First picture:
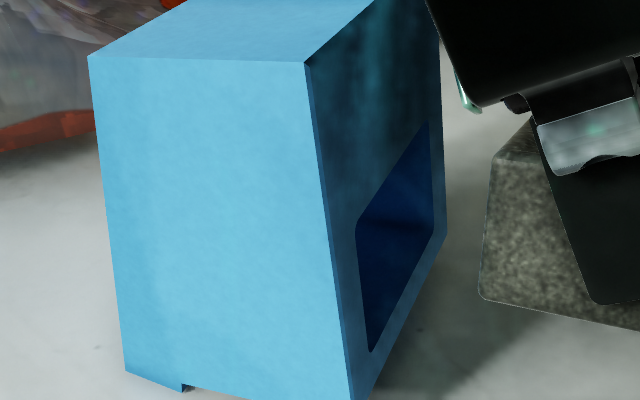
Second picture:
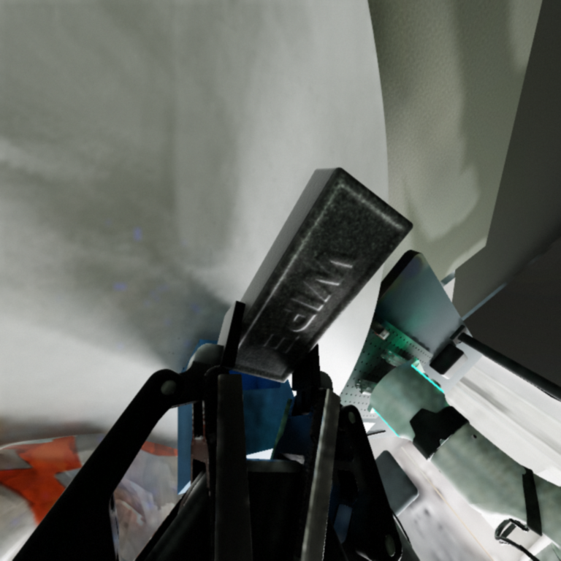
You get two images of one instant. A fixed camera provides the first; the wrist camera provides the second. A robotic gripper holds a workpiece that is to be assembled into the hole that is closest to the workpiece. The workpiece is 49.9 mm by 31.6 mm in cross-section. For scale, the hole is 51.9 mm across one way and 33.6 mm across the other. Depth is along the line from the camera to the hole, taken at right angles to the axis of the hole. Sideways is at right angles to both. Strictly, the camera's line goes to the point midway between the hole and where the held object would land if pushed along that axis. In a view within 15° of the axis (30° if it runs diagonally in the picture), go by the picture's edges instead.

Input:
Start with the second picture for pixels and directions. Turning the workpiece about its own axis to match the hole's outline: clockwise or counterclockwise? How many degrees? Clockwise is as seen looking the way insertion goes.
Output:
counterclockwise, 14°

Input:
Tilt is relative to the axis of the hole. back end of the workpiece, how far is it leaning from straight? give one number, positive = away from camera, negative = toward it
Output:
+3°

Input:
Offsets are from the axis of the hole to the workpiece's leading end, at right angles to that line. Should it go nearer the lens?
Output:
No

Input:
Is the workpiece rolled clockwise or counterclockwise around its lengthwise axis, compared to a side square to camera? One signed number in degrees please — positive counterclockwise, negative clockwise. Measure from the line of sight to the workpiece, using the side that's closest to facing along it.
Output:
28

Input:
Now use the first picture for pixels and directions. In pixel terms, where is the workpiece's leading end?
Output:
(506, 195)

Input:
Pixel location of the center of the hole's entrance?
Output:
(400, 228)

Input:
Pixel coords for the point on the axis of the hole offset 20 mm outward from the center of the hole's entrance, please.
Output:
(487, 238)

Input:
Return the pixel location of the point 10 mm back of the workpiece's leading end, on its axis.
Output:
(552, 202)

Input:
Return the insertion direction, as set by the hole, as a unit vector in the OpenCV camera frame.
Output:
[-0.91, -0.10, 0.40]

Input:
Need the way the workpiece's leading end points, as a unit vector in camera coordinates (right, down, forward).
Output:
[-0.91, -0.16, 0.39]

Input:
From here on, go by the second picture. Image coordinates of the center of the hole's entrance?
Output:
(249, 368)

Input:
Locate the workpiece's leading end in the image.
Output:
(252, 357)

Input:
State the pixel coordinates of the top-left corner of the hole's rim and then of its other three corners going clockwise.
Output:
(216, 349), (270, 352), (281, 387), (220, 391)

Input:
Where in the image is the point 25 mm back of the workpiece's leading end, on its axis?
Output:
(268, 333)

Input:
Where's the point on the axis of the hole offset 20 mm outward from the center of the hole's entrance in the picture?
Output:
(260, 353)

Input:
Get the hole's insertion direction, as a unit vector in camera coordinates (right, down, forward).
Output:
[-0.50, 0.76, 0.40]

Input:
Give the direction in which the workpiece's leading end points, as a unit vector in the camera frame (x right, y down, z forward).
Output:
[-0.50, 0.79, 0.35]

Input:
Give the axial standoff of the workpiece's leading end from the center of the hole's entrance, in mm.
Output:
22.2 mm

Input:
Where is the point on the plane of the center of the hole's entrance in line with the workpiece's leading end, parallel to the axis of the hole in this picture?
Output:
(239, 375)

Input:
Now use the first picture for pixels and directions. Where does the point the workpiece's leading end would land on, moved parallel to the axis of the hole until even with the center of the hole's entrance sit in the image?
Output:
(412, 186)
